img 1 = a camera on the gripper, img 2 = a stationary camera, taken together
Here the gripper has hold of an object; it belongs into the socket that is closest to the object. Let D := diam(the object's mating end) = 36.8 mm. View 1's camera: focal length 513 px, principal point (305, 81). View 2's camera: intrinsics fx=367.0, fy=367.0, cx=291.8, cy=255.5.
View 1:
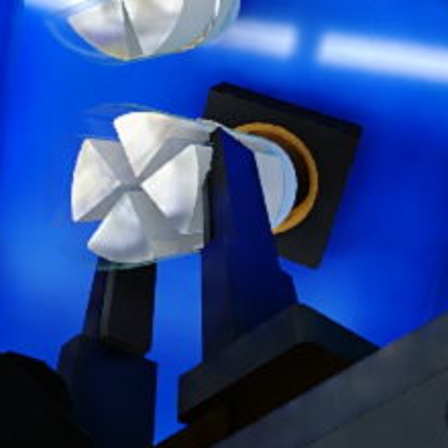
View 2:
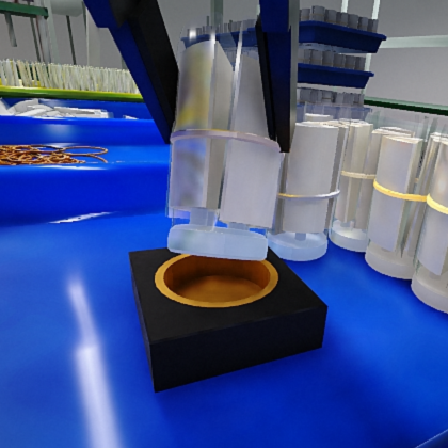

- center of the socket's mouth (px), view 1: (261, 179)
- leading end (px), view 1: (255, 185)
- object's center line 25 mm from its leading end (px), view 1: (219, 185)
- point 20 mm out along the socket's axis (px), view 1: (248, 196)
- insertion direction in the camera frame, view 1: [0.15, -0.13, 0.98]
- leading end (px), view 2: (217, 255)
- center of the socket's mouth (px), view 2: (218, 274)
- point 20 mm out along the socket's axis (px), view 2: (218, 225)
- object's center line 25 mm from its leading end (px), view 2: (224, 189)
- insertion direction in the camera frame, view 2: [-0.09, 0.90, 0.43]
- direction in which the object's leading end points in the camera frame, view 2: [-0.11, 0.99, 0.02]
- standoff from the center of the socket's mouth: 7.7 mm
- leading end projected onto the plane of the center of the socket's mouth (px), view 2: (217, 273)
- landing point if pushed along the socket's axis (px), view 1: (260, 179)
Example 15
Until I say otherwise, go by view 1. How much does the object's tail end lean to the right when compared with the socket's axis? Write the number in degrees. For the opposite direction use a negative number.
-16
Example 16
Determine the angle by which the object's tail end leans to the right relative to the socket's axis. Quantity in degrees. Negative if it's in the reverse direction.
-16
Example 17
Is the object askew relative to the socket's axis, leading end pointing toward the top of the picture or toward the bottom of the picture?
down
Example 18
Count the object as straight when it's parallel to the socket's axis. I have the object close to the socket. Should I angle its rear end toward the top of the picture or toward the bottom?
Bottom
